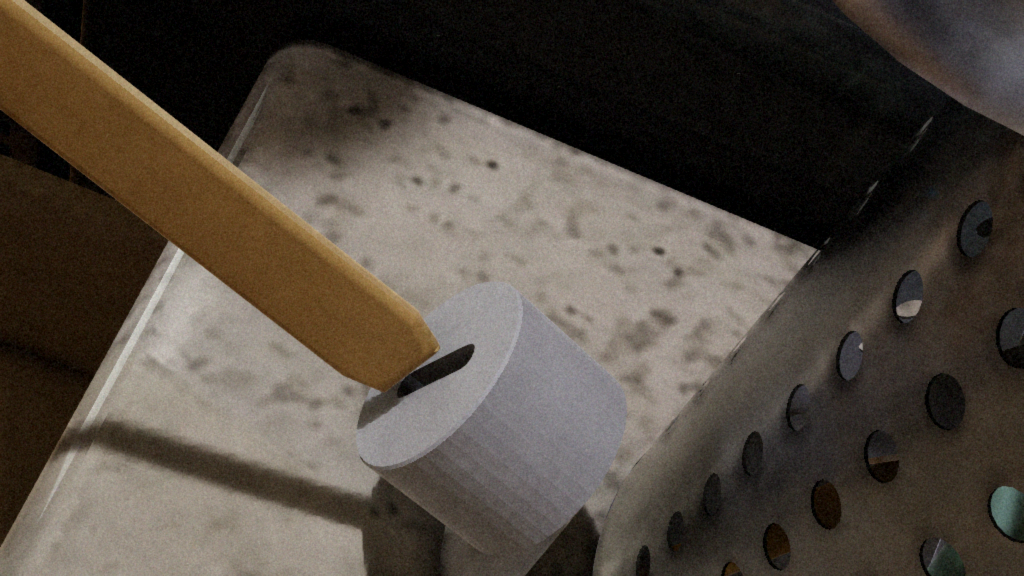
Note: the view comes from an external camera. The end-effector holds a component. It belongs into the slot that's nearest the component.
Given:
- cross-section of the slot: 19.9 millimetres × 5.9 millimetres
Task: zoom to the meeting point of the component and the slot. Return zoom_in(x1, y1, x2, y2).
zoom_in(200, 90, 580, 470)
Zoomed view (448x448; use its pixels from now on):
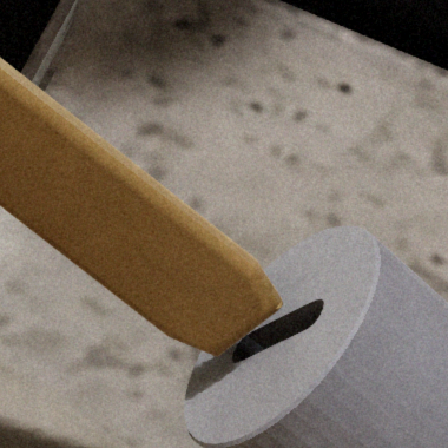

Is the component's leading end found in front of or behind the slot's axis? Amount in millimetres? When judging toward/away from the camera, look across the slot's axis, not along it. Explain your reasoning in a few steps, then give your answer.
Leading end at (250, 329), slot at (277, 331)
Gap along the axis ≈ 2.9 mm
Pushed straight in, it lands at (264, 340)
Its miss has a component of 3.4 px away from the viewer
Scale that way ≈ 2.81 px/mm
Offset = 3.4 / 2.81 = 1.2 mm
Final answer: Behind, 1.2 mm

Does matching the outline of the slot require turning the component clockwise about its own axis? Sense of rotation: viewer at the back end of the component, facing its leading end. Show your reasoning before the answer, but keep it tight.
Across its leading end, its midline runs from (216, 355) to (285, 303)
Matched to the slot, that would run from (219, 345) to (283, 312)
So it's rolled about 16° anticlockwise
Final answer: Yes

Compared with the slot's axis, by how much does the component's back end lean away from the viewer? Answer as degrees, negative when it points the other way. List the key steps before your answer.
If it were straight, the component would be seen about 66° from end-on
It's seen about 66° from end-on
Its back end leans 66 - 66 = 0°
Final answer: 0

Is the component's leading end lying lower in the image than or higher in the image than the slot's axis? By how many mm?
Lower, 2.3 mm

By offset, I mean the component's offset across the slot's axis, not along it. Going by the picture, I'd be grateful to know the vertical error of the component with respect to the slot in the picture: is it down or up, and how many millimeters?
Down, 2.3 mm

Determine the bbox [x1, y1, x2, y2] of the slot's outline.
[232, 299, 323, 362]

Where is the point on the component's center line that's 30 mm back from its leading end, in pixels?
(100, 206)

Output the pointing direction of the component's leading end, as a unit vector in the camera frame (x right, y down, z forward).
[0.68, 0.61, 0.42]
